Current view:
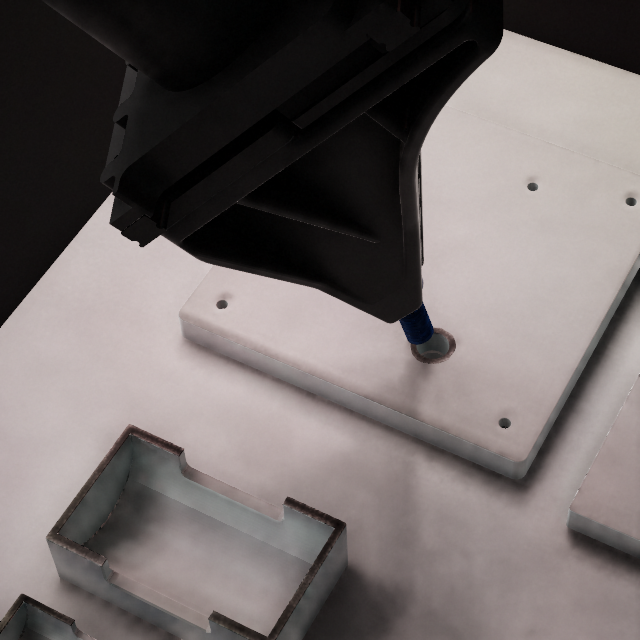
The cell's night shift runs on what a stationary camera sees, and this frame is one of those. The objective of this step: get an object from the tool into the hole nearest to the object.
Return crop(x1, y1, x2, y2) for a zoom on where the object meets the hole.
crop(380, 290, 490, 400)
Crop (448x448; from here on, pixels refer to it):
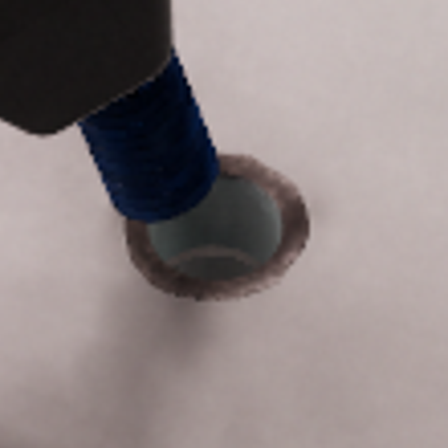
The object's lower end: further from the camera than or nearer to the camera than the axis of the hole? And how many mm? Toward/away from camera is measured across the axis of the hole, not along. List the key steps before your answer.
Leading end at (164,178), hole at (215,226)
Gap along the axis ≈ 6.5 mm
Pushed straight in, it lands at (163,234)
Its miss has a component of 9.1 px nearer to the camera
Scale that way ≈ 11.68 px/mm
Offset = 9.1 / 11.68 = 0.8 mm
So: 0.8 mm nearer
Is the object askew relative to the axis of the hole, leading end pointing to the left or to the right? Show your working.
Leading end at (164,178)
10 mm back along its center line: (126,87)
If it were straight, that would be at (165,91)
The difference has a component of 39.1 px to the left
At about 14.84 px/mm, that's 39.1 / 14.84 = 2.6 mm
Its tail end leans asin(2.6 / 10) = 15° that way, so its leading end points to the right
So: Right
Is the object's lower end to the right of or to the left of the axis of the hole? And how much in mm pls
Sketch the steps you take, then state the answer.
Leading end at (164,178), hole at (215,226)
Gap along the axis ≈ 6.5 mm
Pushed straight in, it lands at (163,234)
Its miss has a component of 51.5 px to the left
Scale that way ≈ 14.42 px/mm
Offset = 51.5 / 14.42 = 3.6 mm
So: 3.6 mm left
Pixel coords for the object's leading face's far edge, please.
(166,133)
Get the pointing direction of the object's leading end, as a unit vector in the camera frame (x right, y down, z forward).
[0.30, 0.62, 0.72]
